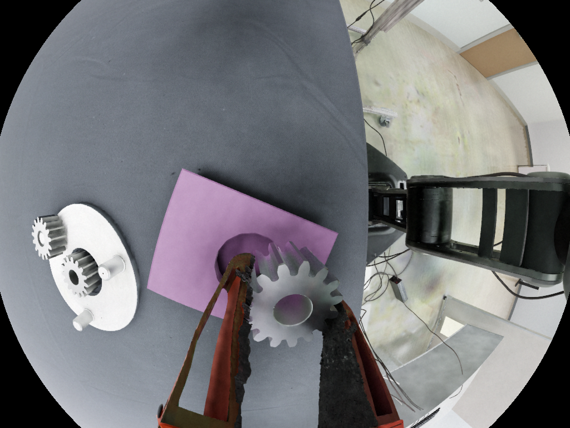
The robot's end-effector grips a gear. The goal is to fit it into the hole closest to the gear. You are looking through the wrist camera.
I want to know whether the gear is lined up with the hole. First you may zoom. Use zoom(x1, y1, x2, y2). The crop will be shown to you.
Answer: zoom(170, 190, 350, 370)
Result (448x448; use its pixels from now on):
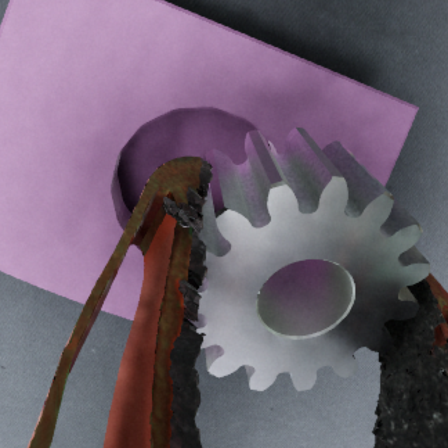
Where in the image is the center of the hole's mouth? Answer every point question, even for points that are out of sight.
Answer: (199, 193)
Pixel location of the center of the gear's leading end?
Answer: (276, 227)
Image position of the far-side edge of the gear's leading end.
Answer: (296, 307)
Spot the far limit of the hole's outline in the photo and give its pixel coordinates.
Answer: (221, 268)
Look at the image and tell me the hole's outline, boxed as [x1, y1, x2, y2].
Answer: [112, 107, 285, 271]
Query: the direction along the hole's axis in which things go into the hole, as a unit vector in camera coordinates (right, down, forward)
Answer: [-0.20, -0.08, 0.98]
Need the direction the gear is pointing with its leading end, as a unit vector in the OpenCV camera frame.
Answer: [-0.20, -0.16, 0.97]
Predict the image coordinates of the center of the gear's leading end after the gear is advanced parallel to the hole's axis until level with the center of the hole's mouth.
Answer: (251, 173)
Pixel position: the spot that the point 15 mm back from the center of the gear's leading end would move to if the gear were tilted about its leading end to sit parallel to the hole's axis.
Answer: (292, 262)
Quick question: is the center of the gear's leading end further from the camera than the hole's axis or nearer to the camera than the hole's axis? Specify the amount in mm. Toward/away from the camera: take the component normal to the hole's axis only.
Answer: Nearer, 1.7 mm
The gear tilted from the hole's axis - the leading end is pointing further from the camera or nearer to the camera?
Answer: Nearer
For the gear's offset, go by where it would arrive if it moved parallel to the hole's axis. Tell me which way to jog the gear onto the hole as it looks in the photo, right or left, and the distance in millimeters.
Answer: Left, 14.8 millimeters
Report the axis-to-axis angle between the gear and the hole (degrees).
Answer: 5 deg
